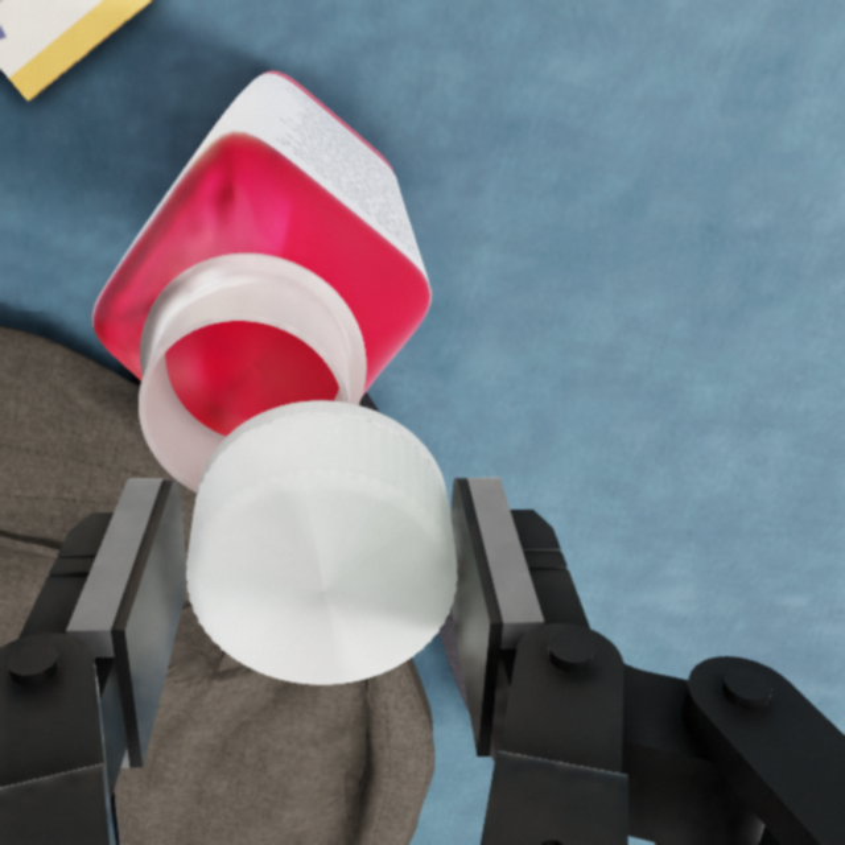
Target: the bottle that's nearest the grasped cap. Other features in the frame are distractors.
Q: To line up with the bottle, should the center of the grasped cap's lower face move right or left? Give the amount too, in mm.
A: Left, 14.2 mm
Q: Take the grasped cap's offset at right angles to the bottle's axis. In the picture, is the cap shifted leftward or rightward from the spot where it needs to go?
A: It's shifted rightward.
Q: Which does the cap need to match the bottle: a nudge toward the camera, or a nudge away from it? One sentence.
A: It needs a nudge toward the camera.
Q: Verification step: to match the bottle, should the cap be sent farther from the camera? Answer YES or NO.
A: NO
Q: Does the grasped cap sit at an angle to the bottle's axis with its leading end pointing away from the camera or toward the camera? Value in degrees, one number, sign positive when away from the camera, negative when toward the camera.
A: -4
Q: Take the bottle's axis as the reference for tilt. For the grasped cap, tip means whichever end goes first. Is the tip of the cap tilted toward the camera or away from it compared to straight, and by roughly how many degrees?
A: Toward the camera, 4°
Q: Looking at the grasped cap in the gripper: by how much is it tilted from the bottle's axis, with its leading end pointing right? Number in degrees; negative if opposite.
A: -1
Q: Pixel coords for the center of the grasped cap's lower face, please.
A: (324, 509)
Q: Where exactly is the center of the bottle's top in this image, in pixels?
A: (245, 415)
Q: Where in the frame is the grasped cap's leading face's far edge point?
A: (311, 606)
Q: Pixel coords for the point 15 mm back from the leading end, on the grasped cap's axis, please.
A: (323, 568)
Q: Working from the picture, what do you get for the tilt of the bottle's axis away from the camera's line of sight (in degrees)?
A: 26 degrees
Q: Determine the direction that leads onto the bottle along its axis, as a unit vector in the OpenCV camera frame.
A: [-0.08, -0.44, 0.89]
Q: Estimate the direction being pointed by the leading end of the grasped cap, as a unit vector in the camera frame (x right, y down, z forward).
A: [-0.08, -0.50, 0.86]
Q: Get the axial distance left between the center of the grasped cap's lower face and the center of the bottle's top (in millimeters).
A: 7.5 mm
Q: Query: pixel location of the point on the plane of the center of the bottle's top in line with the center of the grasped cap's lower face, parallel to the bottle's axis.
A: (324, 486)
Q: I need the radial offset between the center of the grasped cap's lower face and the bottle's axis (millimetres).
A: 18.6 mm
